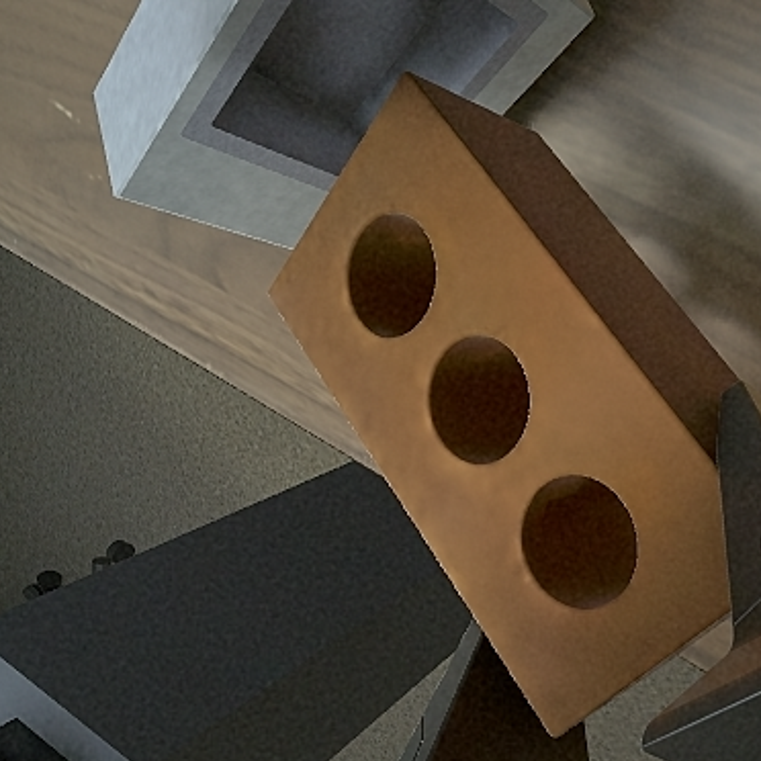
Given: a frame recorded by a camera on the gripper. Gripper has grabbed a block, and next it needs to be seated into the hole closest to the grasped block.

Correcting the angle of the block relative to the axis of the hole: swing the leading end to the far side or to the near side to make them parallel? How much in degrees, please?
far side, 1°

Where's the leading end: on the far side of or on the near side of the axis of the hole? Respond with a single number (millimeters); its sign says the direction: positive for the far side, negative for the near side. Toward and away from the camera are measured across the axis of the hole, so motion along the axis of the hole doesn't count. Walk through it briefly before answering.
Leading end at (404, 210), hole at (366, 74)
Gap along the axis ≈ 30.0 mm
Pushed straight in, it lands at (366, 95)
Its miss has a component of 20.0 px to the far side
Scale that way ≈ 4.15 px/mm
Offset = 20.0 / 4.15 = 4.8 mm
Answer: 4.8

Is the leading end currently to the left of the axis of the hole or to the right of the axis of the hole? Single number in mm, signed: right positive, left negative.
-1.4

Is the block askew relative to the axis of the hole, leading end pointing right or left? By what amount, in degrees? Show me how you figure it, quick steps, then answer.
Leading end at (404, 210)
50 mm back along its center line: (546, 405)
If it were straight, that would be at (479, 434)
The difference has a component of 73.0 px right
At about 5.64 px/mm, that's 73.0 / 5.64 = 12.9 mm
Its back end leans asin(12.9 / 50) = 15° that way, so its leading end points left
Answer: left, 15°

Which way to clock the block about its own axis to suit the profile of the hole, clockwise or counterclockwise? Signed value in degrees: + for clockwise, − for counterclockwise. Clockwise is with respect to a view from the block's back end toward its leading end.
-1

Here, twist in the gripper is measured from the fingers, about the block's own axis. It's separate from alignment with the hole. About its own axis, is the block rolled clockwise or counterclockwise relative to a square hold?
clockwise

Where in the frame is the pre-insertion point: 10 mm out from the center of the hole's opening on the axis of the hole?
(379, 111)
